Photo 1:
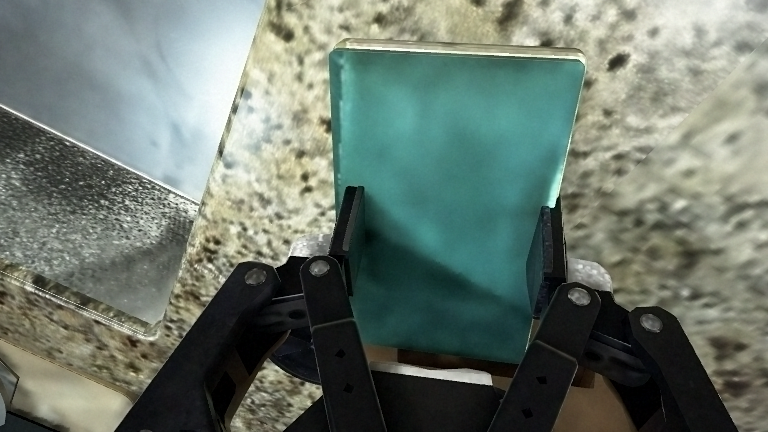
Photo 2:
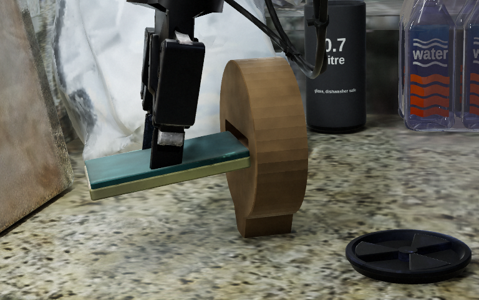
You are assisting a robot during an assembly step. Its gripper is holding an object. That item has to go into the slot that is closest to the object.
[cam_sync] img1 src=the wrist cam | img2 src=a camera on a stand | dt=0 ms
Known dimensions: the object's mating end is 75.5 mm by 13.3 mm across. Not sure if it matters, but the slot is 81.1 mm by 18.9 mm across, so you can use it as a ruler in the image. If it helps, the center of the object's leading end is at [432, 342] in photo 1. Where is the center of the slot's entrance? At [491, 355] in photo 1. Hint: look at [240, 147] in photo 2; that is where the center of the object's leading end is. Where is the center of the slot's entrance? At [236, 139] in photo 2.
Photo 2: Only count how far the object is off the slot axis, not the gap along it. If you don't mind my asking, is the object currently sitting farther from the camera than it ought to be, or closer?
closer

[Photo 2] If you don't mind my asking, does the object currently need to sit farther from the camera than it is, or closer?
farther

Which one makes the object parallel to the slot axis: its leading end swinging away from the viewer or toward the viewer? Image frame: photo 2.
away

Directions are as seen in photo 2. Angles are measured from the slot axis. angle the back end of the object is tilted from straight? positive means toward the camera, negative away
-2°

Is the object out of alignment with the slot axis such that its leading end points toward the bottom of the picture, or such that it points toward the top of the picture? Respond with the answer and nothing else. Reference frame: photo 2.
up

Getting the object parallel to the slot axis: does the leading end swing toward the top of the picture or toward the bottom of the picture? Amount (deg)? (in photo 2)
down, 7°

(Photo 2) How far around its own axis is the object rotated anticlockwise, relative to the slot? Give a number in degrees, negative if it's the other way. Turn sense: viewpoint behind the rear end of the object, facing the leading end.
0
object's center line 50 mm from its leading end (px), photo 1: [439, 241]
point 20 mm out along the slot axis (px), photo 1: [497, 323]
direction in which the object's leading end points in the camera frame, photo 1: [-0.01, 0.87, 0.50]
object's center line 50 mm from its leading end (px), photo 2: [176, 161]
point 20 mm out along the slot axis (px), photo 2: [211, 141]
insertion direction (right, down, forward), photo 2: [0.97, -0.09, 0.22]
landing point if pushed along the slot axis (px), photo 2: [243, 147]
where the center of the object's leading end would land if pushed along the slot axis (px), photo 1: [431, 346]
